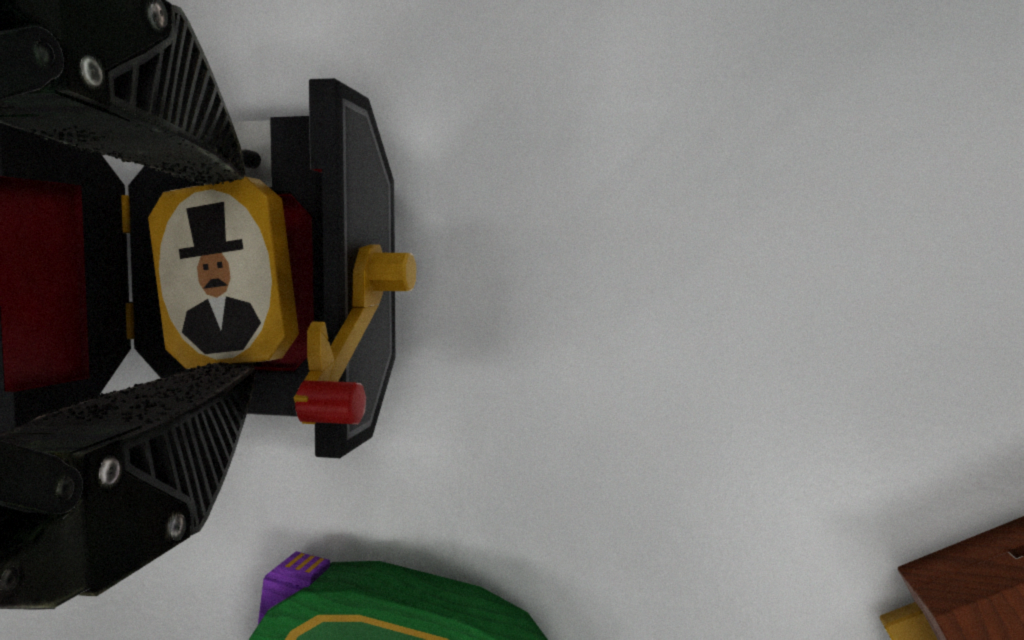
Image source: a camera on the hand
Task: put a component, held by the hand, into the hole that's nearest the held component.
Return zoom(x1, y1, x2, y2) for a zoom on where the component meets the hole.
zoom(50, 50, 430, 430)
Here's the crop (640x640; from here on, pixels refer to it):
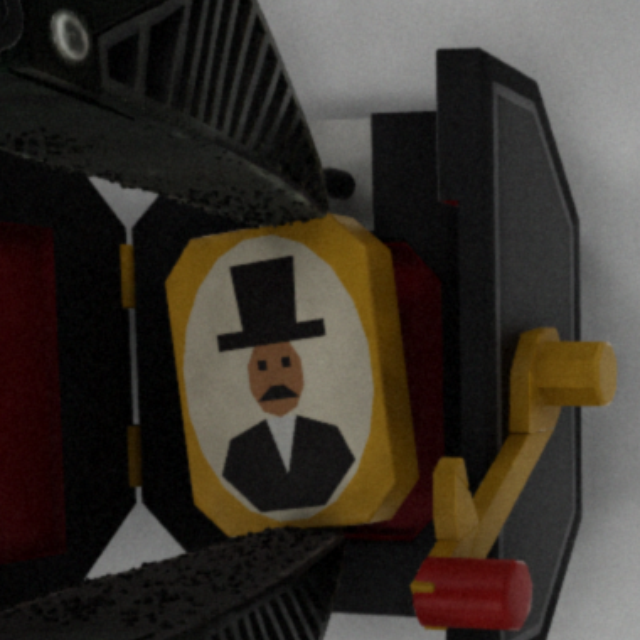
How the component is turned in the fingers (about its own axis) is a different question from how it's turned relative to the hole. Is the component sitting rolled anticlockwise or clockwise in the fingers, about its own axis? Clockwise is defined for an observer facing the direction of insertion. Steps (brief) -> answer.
Across its leading end, its midline runs from (286, 231) to (323, 525)
Square in the fingers, that would run from (300, 229) to (310, 526)
So it's rolled about 6° anticlockwise
Answer: Anticlockwise
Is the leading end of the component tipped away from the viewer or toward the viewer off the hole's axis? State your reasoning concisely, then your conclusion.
If it were straight, the component would be seen about 33° from end-on
It's seen about 37° from end-on
Its rear end leans 37 - 33 = 4° away from the viewer, so its leading end points toward the viewer
Answer: Toward
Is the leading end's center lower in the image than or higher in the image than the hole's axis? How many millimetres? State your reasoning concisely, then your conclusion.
Leading end at (305, 379), hole at (331, 392)
Gap along the axis ≈ 8.2 mm
Pushed straight in, it lands at (333, 378)
Its miss has a component of 14.1 px toward the top of the picture
Scale that way ≈ 5.95 px/mm
Offset = 14.1 / 5.95 = 2.4 mm
Answer: Higher, 2.4 mm
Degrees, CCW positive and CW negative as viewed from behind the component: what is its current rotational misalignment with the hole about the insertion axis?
8°
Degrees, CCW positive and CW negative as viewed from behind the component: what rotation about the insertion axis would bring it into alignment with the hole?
-8°
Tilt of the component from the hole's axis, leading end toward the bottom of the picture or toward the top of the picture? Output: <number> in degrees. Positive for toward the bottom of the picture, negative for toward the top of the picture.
1
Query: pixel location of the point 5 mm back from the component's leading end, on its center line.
(284, 379)
